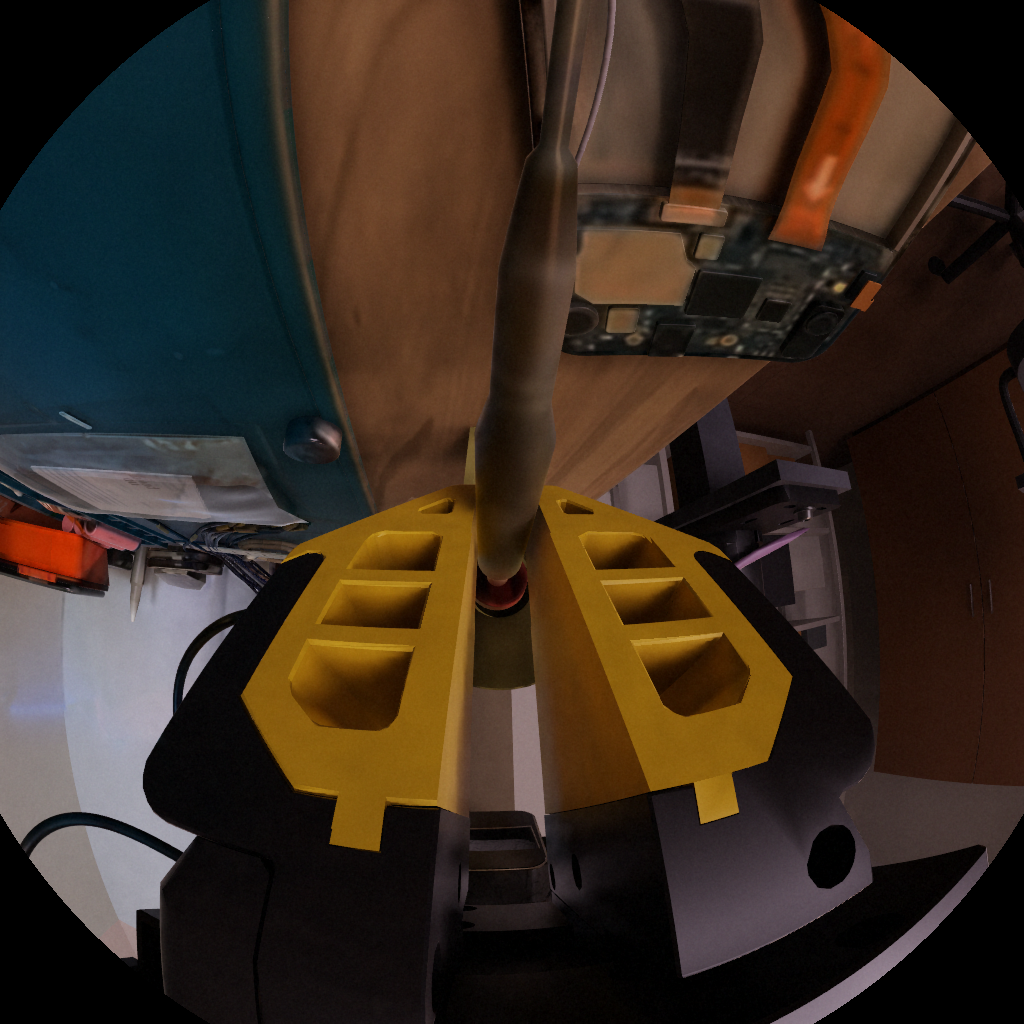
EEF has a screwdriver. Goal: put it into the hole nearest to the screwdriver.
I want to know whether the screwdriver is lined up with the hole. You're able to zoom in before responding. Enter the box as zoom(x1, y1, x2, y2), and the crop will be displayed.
zoom(410, 500, 570, 660)
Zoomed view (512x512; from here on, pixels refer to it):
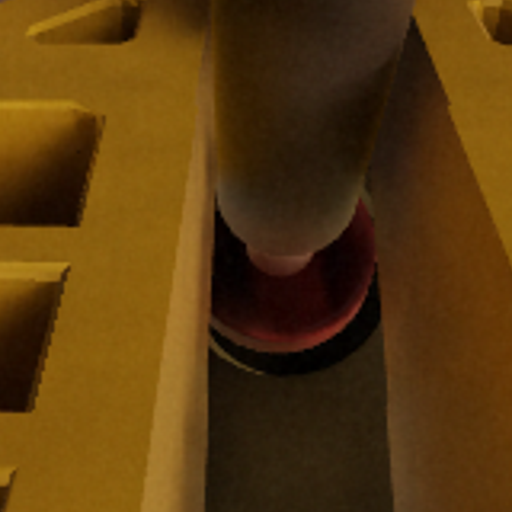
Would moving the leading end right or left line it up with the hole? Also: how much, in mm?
right, 0.4 mm
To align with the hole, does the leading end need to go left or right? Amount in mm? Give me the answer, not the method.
right, 0.4 mm
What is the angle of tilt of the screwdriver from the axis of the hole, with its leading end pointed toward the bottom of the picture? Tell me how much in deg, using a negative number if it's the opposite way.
10
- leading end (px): (277, 264)
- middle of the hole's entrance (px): (284, 265)
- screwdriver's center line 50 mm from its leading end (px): (309, 11)
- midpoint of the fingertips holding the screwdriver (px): (295, 17)
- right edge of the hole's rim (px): (396, 264)
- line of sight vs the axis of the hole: 6°
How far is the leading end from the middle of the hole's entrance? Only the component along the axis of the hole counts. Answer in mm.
Unclear from nearly end-on: probably 0 to 8 mm. A side view would settle it.
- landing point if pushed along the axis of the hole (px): (280, 268)
